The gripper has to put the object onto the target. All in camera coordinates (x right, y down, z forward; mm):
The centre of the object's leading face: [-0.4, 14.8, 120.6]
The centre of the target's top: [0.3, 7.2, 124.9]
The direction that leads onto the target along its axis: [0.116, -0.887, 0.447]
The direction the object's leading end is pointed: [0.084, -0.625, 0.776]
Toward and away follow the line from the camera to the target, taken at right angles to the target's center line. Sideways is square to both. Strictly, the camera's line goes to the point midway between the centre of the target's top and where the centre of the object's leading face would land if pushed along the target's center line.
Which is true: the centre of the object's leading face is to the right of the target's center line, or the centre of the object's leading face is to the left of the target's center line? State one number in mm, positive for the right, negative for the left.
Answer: 0.3

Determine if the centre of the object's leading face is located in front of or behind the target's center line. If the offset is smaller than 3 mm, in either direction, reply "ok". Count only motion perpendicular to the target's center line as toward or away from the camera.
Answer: ok

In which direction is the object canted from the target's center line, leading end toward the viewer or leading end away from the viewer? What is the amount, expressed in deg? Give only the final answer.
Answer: 24° away

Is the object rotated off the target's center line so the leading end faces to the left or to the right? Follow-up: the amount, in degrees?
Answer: 0°
